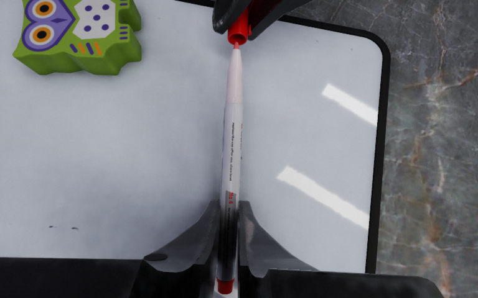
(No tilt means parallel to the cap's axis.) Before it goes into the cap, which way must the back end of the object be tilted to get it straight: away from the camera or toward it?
The back end must be tilted 15° toward the camera.
